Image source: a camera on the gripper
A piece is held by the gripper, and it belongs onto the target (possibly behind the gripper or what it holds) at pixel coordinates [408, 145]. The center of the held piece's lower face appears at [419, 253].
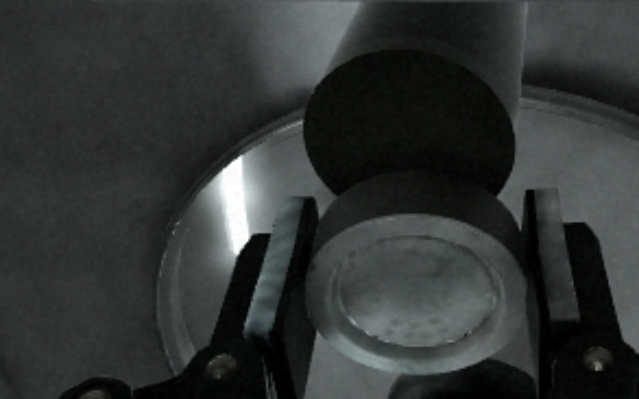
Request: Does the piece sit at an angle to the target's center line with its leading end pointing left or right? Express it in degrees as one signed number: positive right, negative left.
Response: -6
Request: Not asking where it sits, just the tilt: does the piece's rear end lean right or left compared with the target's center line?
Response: Right
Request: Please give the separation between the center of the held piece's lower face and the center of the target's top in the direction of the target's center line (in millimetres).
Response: 7.9 mm
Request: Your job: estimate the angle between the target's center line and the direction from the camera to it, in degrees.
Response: 35°
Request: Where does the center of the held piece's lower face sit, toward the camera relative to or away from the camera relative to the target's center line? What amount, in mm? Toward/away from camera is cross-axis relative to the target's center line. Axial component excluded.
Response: Away, 19.0 mm
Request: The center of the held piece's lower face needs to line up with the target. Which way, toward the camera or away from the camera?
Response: Toward
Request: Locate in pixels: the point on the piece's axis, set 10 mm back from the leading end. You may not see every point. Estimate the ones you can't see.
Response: [417, 291]
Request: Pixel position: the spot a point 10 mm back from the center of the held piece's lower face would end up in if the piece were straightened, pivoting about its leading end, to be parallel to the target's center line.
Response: [411, 290]
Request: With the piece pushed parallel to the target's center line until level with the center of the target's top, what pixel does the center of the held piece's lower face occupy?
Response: [424, 227]
